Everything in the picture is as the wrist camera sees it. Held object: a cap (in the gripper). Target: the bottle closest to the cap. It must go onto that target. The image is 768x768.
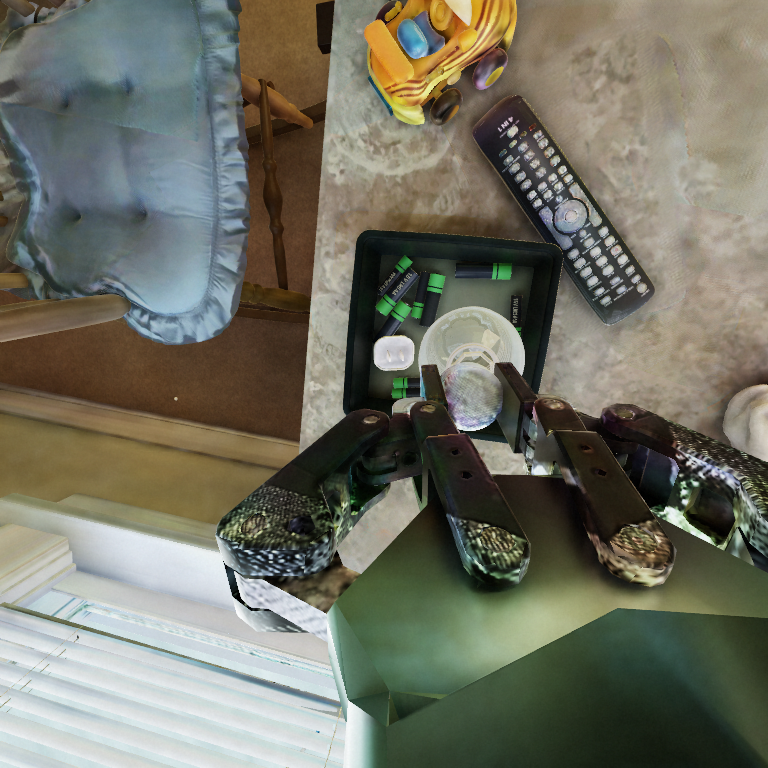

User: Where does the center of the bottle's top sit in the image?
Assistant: (473, 373)

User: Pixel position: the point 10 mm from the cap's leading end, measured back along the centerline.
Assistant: (470, 399)

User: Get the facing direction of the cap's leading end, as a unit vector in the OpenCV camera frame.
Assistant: [0.02, -0.22, 0.97]

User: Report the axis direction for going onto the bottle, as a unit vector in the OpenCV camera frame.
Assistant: [0.18, -0.19, 0.96]

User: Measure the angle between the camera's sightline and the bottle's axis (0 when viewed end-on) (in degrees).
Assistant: 10°

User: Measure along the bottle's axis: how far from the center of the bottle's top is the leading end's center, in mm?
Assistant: Can't tell exactly from nearly end-on: probably 20 to 41 mm. A side view would help.

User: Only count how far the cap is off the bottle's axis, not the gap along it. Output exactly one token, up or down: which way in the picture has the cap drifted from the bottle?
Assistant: down

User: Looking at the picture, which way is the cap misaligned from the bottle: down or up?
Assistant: Down

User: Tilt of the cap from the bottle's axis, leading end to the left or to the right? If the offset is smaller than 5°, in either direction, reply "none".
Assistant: left

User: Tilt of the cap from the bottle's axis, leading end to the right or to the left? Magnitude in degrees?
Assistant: left, 10°

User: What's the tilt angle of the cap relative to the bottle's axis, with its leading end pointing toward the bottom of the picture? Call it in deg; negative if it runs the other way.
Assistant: -2

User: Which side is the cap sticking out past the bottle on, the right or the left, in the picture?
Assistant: left

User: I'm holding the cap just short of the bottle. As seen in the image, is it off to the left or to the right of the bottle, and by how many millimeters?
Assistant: To the left, 4.2 mm
